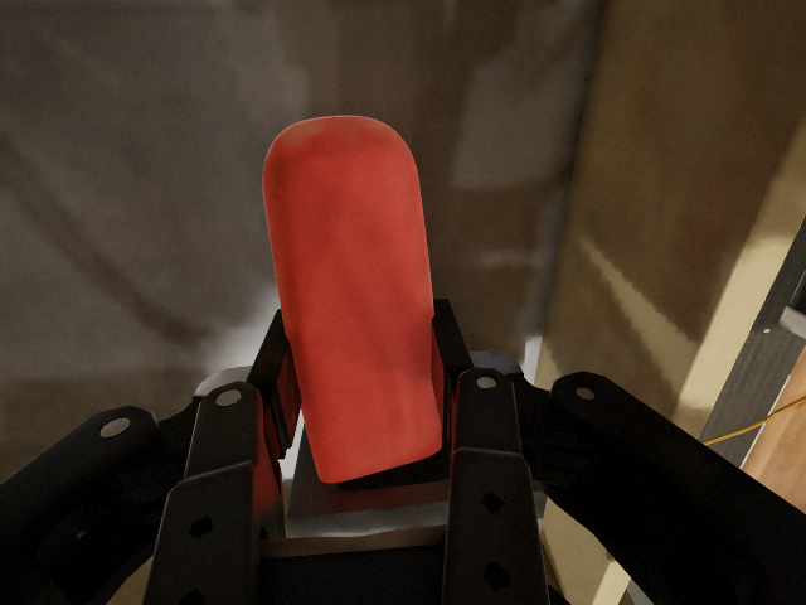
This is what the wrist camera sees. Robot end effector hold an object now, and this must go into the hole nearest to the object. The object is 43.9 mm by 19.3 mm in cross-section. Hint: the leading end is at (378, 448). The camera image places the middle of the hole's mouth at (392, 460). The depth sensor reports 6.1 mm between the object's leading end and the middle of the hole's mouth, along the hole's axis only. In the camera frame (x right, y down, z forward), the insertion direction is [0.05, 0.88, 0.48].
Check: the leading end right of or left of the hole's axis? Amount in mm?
Left, 4.4 mm
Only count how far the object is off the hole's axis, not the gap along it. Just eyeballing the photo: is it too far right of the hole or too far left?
It's too far left.
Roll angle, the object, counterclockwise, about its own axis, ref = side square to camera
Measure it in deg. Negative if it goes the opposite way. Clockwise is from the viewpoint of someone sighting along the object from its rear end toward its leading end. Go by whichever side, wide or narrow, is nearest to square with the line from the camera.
6
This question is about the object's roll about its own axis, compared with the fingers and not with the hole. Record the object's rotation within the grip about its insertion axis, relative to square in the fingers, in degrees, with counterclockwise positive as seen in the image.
+12°
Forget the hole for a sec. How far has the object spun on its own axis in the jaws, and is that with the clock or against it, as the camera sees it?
12 degrees against the clock
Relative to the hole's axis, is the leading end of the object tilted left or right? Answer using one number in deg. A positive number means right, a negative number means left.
1
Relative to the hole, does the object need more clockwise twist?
Yes.
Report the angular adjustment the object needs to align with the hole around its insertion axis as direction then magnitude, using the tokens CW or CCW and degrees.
CW 11
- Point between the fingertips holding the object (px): (366, 328)
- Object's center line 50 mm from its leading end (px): (361, 329)
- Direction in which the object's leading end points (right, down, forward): [0.07, 0.88, 0.47]
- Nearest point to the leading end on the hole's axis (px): (391, 448)
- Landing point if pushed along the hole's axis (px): (380, 460)
